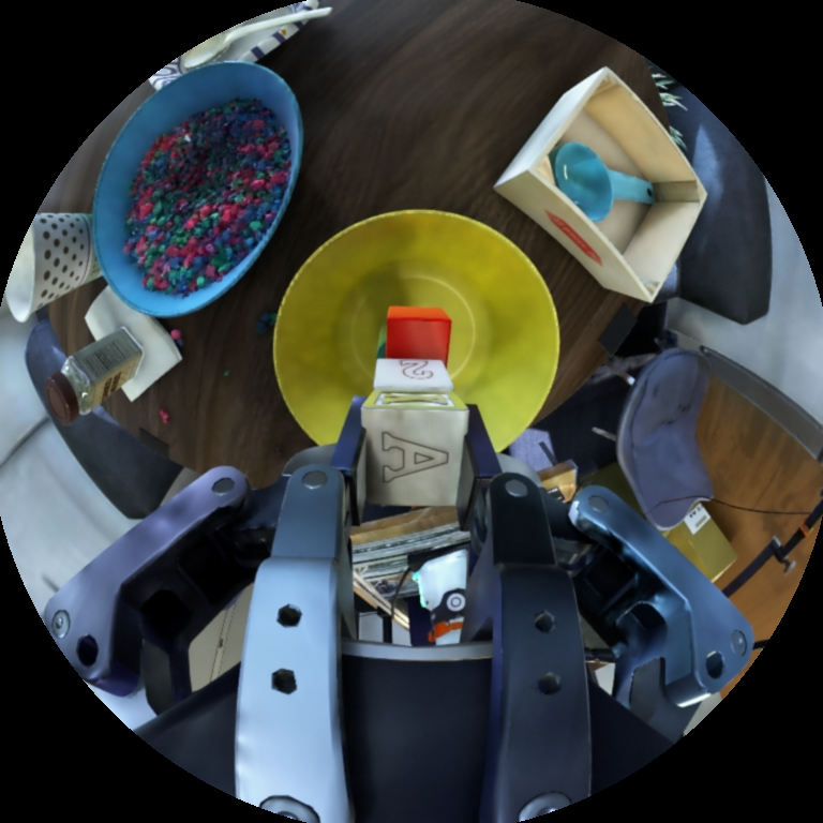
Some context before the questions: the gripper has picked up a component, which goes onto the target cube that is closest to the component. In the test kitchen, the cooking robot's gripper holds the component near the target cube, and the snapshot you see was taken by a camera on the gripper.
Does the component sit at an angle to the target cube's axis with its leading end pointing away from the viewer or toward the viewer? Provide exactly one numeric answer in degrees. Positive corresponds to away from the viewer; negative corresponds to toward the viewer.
17

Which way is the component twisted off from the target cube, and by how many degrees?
Counterclockwise, 2°

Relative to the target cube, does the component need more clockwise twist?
Yes.

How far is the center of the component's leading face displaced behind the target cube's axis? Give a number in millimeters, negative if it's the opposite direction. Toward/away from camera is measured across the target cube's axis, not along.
0.4

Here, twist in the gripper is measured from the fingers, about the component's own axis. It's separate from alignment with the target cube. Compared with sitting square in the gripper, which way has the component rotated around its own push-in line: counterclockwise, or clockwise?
It has rotated counterclockwise, by 3 degrees.

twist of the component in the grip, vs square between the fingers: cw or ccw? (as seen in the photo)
ccw
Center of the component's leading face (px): (413, 430)
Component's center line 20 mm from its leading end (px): (413, 449)
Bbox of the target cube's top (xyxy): [372, 385, 454, 450]
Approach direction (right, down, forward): [-0.06, -0.51, 0.86]
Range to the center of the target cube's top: 11.5 cm
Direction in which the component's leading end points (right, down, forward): [-0.01, -0.24, 0.97]
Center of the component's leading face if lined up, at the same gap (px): (413, 429)
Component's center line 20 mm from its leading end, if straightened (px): (417, 465)
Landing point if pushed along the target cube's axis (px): (412, 421)
